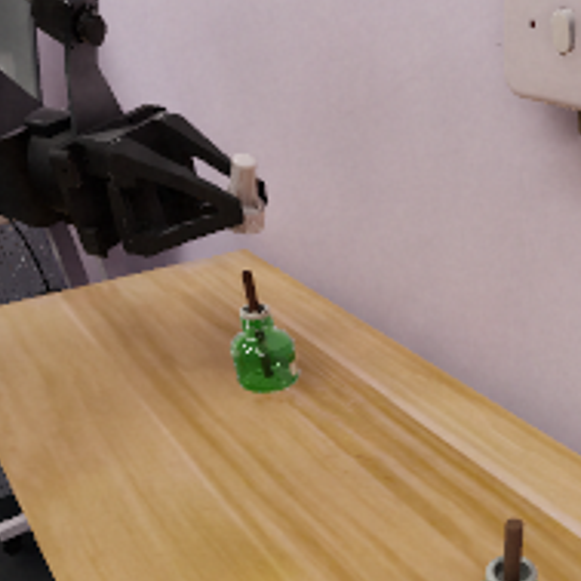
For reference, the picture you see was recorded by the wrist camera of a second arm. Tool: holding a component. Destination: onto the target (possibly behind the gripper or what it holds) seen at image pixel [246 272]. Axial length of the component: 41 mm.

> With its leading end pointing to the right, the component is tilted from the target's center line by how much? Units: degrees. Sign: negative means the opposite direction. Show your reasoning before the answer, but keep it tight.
Leading end at x=241, y=221
30 mm back along its center line: x=243, y=177
If it were straight, that would be at x=231, y=171
The difference has a component of 11.5 px to the right
At about 1.63 px/mm, that's 11.5 / 1.63 = 7.1 mm
Its rear end leans asin(7.1 / 30) = 14° that way, so its leading end points to the left
Final answer: -14

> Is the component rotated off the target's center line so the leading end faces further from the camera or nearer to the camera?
further

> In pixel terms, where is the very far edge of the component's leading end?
x=240, y=208

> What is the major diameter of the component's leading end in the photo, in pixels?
48 px

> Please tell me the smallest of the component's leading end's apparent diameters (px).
24 px

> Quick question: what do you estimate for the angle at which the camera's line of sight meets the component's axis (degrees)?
59°

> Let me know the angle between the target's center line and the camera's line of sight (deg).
71°

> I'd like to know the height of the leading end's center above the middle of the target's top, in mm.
31.2 mm

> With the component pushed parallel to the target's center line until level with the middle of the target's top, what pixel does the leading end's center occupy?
x=251, y=268

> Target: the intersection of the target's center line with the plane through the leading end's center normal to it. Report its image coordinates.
x=235, y=224
